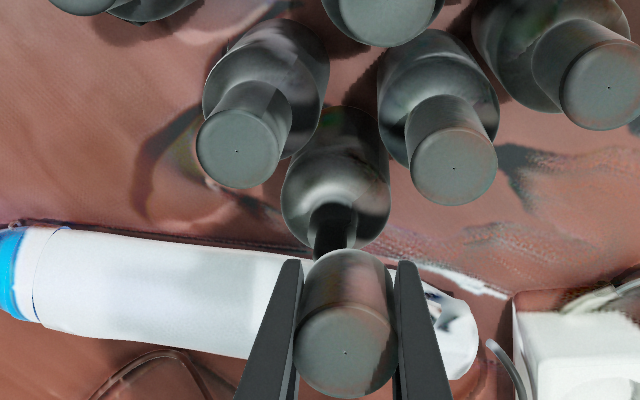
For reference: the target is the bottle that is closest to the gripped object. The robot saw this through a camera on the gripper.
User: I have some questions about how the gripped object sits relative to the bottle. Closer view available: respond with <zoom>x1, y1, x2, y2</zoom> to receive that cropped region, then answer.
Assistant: <zoom>210, 140, 450, 380</zoom>
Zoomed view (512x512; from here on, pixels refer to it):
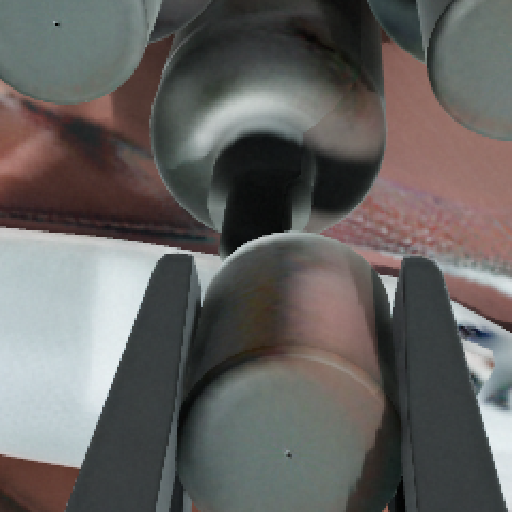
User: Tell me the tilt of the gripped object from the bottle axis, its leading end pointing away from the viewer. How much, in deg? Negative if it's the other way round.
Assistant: +9
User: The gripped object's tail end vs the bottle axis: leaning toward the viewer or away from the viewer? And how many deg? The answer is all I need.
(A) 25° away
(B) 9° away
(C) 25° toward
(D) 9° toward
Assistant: D
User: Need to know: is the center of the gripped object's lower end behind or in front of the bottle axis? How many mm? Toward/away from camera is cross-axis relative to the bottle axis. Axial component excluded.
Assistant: in front, 5.0 mm
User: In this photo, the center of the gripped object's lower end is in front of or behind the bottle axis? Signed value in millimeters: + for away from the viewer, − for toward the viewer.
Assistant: -5.0
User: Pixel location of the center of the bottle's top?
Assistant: [254, 250]
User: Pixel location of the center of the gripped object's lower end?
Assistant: [296, 317]
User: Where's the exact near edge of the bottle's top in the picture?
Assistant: [256, 219]
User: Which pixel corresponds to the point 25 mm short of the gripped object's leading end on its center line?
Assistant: [289, 435]
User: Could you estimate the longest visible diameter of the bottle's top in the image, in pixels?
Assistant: 71 px
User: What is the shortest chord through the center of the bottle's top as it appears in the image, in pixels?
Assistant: 61 px
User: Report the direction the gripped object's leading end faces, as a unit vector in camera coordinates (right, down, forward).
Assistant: [0.07, -0.29, 0.95]
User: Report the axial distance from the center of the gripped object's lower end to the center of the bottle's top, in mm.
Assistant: 21.3 mm
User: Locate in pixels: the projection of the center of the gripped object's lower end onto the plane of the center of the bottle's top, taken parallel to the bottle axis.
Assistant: [302, 220]
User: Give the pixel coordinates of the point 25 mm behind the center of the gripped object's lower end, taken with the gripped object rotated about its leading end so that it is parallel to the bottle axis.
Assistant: [287, 471]
